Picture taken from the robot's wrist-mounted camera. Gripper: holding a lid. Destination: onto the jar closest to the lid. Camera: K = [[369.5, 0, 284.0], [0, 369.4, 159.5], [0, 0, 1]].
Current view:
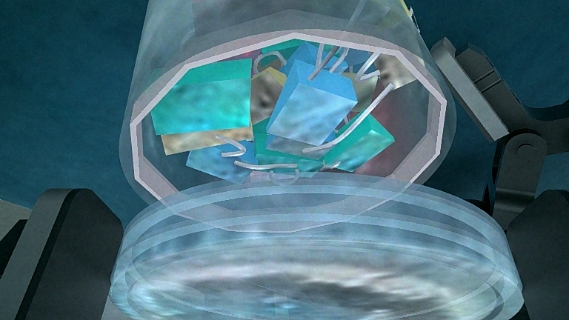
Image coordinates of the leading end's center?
(308, 272)
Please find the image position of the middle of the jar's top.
(290, 166)
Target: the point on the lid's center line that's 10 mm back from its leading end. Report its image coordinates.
(308, 309)
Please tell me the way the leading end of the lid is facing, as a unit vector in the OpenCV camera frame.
[0.03, -0.80, 0.59]
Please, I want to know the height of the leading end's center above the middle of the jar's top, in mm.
29.3 mm
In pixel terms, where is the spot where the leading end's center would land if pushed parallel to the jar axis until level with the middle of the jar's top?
(296, 186)
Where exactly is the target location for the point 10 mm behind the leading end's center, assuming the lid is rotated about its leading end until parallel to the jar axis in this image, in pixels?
(313, 309)
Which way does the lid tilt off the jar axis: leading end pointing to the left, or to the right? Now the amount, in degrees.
Right, 8 degrees
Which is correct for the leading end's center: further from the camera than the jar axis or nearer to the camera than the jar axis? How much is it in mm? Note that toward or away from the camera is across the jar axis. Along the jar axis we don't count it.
Further, 11.8 mm
